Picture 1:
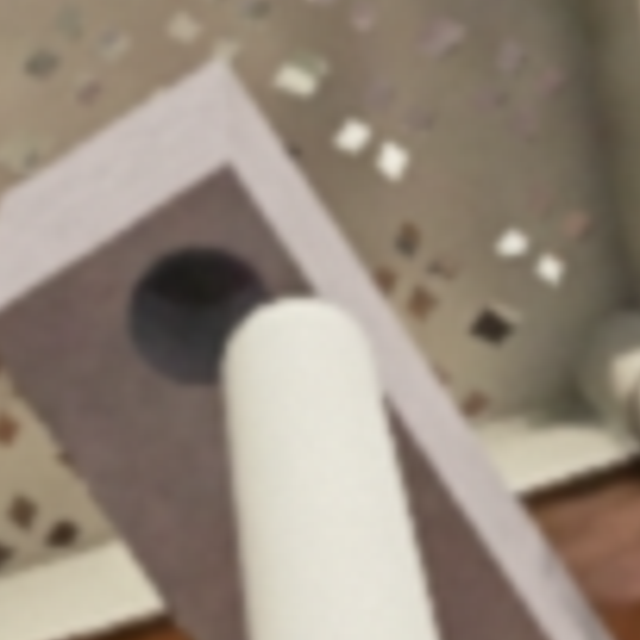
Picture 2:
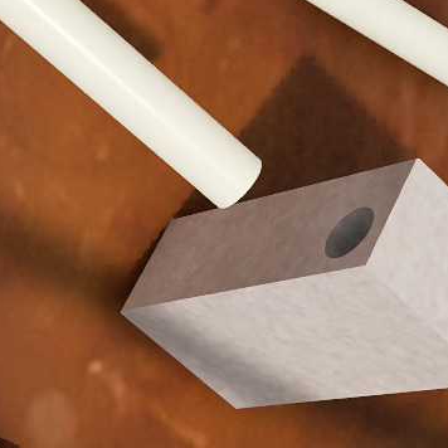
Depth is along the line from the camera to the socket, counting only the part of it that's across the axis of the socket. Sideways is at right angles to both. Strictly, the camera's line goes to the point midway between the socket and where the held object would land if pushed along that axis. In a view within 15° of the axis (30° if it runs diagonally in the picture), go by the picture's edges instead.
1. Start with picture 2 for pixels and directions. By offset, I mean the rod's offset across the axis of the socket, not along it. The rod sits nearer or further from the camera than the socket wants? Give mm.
Nearer, 6.0 mm.
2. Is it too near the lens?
Yes
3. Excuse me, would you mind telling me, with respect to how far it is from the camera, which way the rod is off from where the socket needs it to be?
Too near the camera
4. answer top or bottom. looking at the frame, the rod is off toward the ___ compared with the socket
bottom
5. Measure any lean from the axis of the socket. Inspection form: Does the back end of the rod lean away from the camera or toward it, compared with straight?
The back end leans 5° away from the camera.
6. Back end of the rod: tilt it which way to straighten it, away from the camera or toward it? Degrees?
Toward the camera, 5°
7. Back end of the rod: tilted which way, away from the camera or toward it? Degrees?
Away from the camera, 5°
